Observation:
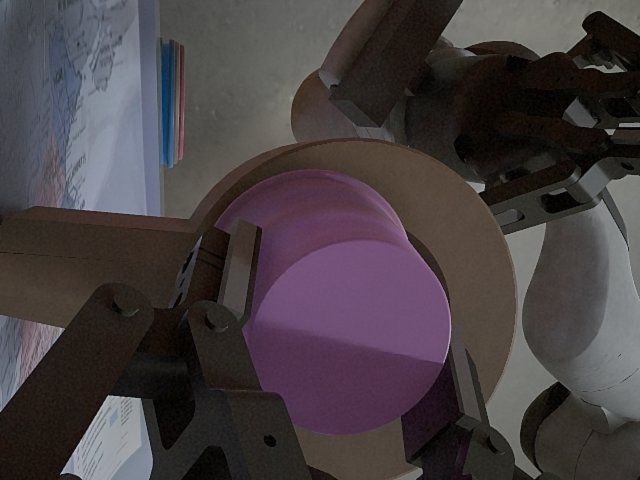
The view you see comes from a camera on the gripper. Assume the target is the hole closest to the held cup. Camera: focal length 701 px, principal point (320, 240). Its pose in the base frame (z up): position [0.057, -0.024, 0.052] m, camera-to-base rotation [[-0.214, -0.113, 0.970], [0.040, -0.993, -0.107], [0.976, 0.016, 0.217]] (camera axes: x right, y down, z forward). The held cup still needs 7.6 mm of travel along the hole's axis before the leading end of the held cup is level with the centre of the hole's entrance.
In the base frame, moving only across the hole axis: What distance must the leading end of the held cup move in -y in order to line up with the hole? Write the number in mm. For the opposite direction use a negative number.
16.0
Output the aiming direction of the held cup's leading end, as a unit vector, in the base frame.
[0.99, 0.14, -0.02]
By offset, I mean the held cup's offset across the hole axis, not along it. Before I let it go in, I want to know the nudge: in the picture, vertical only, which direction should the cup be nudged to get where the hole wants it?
Down
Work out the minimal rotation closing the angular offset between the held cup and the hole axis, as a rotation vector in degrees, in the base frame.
[0, -1, -8]
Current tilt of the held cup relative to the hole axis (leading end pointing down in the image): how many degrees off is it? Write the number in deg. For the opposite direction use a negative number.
-8.0
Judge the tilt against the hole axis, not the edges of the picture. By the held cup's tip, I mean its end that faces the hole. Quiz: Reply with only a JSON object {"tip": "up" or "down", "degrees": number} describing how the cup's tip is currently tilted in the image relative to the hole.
{"tip": "up", "degrees": 8.0}
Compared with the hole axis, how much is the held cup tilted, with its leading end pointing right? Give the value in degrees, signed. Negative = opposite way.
-0.6
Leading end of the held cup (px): (307, 274)
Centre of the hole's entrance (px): (354, 318)
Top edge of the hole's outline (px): (355, 216)
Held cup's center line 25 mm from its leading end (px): (325, 301)
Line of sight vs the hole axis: 19.9°
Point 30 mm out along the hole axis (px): (381, 341)
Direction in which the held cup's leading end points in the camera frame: [-0.22, -0.25, 0.94]
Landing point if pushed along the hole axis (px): (302, 271)
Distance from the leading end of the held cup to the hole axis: 24.2 mm
